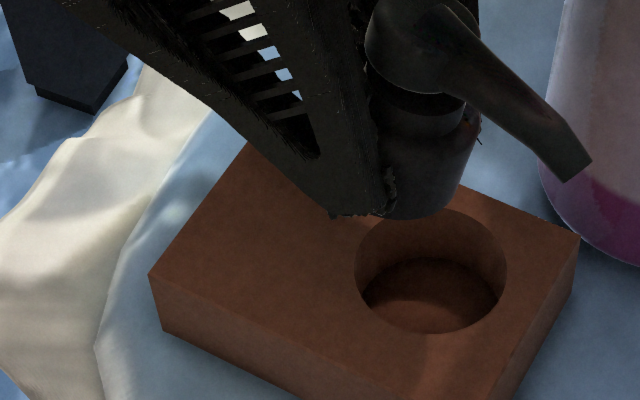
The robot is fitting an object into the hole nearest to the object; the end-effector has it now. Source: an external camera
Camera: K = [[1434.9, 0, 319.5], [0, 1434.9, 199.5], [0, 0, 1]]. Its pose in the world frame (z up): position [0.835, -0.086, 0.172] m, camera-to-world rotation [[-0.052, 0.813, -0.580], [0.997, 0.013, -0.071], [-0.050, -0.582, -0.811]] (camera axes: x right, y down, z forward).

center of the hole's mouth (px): (430, 268)
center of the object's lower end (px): (385, 163)
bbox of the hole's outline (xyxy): [354, 206, 506, 333]
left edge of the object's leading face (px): (311, 150)
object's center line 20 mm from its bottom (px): (410, 95)
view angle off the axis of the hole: 33°
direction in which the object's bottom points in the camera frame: [-0.21, 0.64, 0.74]
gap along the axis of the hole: 3.10 cm
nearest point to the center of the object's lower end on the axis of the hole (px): (432, 184)
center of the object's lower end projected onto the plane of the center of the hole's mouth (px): (387, 247)

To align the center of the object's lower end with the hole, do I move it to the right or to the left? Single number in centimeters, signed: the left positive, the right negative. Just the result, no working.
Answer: -0.94

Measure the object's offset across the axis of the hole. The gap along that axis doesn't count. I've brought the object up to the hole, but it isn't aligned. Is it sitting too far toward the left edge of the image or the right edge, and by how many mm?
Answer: The left edge, 9.4 mm

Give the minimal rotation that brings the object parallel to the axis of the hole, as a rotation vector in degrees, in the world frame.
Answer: [15, 6, 0]

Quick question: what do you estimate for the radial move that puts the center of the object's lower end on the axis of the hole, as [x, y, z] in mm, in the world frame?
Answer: [5.3, 9.5, 0.0]

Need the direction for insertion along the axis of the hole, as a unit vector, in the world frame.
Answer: [0.00, 0.00, -1.00]

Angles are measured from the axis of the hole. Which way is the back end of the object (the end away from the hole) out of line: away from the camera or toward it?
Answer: Away from the camera

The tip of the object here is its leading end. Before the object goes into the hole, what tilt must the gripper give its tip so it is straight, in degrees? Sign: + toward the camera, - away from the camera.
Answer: -6°

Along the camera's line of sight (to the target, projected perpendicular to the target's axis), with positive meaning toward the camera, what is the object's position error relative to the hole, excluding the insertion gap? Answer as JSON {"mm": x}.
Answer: {"mm": -5.5}

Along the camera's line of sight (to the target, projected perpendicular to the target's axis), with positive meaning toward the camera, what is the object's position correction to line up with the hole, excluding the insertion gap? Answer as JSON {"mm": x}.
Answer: {"mm": 5.5}
